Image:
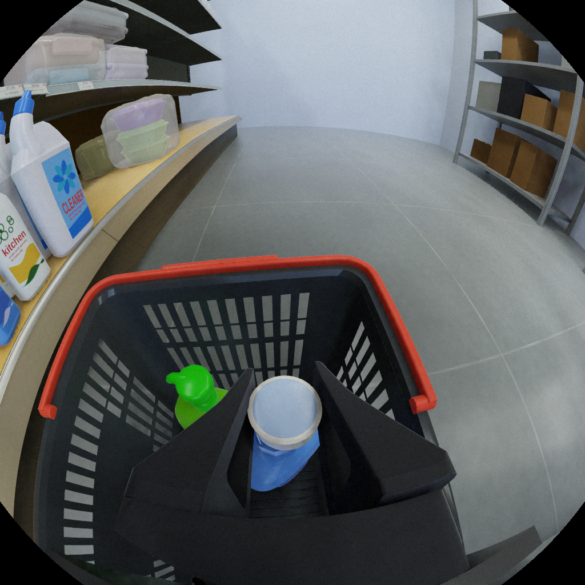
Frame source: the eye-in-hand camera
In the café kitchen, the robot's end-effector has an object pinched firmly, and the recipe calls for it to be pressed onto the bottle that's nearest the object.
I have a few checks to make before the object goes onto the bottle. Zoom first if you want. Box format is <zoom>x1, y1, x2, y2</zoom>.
<zoom>240, 350, 360, 470</zoom>
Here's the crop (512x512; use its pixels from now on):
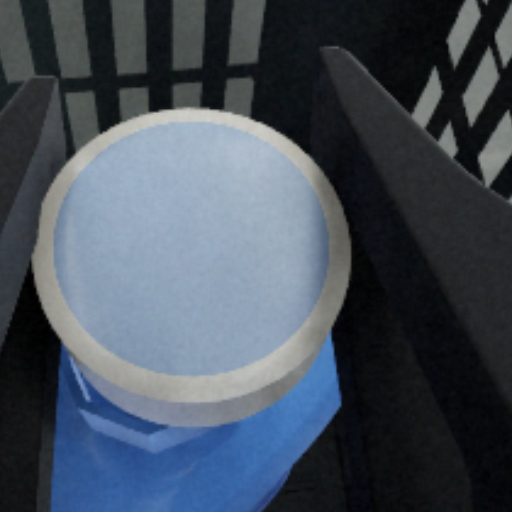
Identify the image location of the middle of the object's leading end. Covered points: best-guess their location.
[193, 299]
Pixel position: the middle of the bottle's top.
[146, 344]
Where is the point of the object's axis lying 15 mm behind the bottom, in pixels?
[192, 263]
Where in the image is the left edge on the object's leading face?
[59, 295]
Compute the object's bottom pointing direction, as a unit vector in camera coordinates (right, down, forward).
[-0.01, 0.69, 0.72]
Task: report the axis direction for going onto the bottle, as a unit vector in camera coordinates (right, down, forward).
[-0.01, 0.71, 0.70]
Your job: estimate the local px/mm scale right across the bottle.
7.9
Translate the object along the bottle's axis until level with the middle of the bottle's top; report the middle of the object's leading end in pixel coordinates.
[196, 341]
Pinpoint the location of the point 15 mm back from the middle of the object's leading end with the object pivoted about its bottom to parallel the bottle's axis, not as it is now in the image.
[191, 259]
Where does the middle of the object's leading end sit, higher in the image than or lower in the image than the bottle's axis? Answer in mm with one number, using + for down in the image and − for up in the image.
-0.5
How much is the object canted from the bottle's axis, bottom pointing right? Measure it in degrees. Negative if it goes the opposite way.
0
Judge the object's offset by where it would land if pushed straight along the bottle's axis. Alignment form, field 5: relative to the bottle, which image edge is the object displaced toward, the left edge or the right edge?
Right edge
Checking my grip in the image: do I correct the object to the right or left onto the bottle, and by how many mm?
Left, 6.3 mm
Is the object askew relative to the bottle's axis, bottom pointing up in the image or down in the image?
up
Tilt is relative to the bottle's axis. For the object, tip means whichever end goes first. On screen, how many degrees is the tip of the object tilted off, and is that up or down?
2°, up
